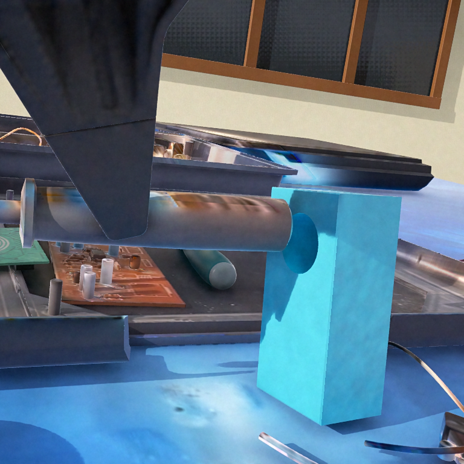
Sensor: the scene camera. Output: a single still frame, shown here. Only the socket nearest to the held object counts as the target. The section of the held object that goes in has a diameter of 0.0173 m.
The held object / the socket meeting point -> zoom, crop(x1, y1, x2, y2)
crop(110, 140, 340, 370)
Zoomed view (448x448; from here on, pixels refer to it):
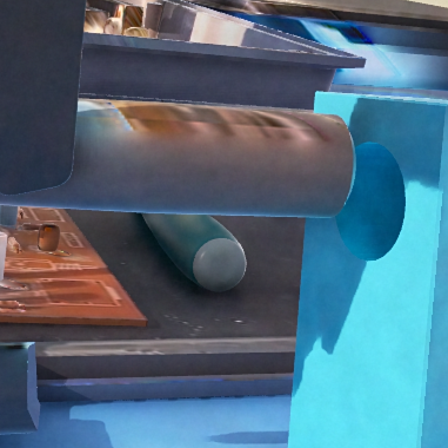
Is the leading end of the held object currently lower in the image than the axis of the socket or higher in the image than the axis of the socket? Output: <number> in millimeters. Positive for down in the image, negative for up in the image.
-5.8
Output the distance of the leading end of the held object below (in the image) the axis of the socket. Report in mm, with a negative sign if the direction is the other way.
-5.8
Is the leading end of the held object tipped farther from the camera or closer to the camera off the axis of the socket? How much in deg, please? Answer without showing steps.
12° closer
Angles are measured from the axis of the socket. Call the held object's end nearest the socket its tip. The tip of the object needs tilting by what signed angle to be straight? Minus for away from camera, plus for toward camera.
-12°
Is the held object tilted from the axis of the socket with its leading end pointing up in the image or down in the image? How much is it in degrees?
1° down
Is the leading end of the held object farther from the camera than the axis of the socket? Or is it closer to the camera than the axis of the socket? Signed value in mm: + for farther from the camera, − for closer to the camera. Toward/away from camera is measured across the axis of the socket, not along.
1.7
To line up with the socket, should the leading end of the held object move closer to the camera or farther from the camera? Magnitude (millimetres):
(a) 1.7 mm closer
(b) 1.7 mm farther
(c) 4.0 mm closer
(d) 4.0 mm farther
a
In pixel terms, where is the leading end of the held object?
(339, 166)
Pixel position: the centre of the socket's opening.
(368, 201)
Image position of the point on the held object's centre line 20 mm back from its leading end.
(226, 160)
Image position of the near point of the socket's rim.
(405, 202)
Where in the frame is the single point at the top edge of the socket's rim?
(369, 141)
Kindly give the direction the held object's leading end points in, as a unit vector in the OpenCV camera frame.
[0.94, 0.04, 0.33]
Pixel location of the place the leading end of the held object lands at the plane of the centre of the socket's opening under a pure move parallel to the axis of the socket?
(362, 167)
